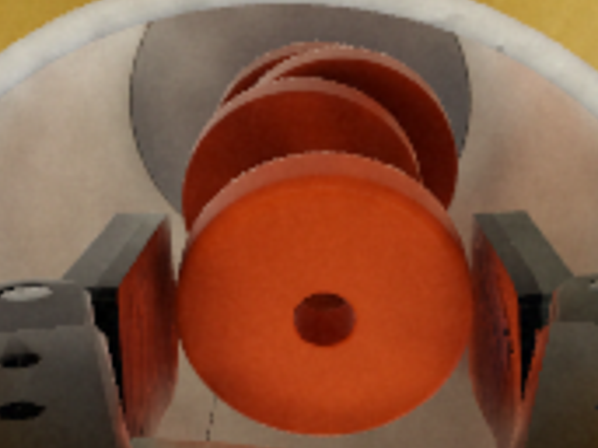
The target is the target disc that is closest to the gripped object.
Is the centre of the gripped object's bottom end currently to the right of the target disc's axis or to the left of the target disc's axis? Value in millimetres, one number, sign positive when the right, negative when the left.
3.0
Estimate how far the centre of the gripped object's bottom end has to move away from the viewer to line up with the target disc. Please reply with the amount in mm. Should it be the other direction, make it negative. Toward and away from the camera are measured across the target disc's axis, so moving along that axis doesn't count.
2.0
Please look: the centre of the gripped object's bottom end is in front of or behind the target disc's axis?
in front
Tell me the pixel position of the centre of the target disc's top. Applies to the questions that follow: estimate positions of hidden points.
(303, 211)
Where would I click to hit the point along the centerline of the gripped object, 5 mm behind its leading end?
(324, 300)
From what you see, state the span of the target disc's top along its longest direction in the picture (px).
240
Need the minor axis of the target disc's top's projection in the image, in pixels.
220
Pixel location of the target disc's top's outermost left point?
(182, 210)
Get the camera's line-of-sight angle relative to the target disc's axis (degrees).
23
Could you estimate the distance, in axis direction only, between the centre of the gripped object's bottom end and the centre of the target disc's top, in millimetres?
27.7
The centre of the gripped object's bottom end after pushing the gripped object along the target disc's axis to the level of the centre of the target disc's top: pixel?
(323, 199)
